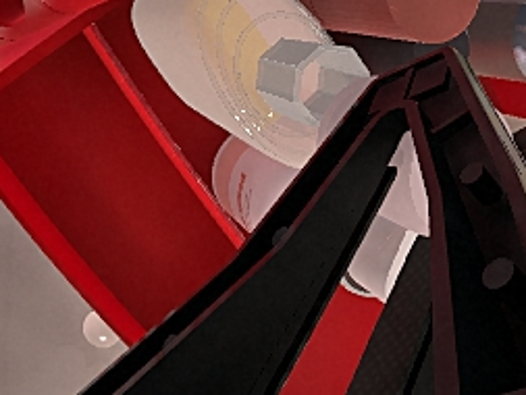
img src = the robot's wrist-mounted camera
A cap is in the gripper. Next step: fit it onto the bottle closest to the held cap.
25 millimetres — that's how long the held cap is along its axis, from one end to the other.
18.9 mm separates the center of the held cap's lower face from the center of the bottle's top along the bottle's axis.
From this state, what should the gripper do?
Swing the cap's rear end 4 degrees toward the viewer, pivoting on its leading end. Move the cap 6.5 mm toward the top of the picture. Then push it straight on.
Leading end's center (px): (372, 139)
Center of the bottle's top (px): (332, 87)
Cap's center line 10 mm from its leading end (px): (409, 151)
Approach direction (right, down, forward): [-0.49, -0.12, 0.87]
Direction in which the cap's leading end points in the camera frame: [-0.55, -0.11, 0.83]
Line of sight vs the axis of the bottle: 27 degrees
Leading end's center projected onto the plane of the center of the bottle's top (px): (323, 120)
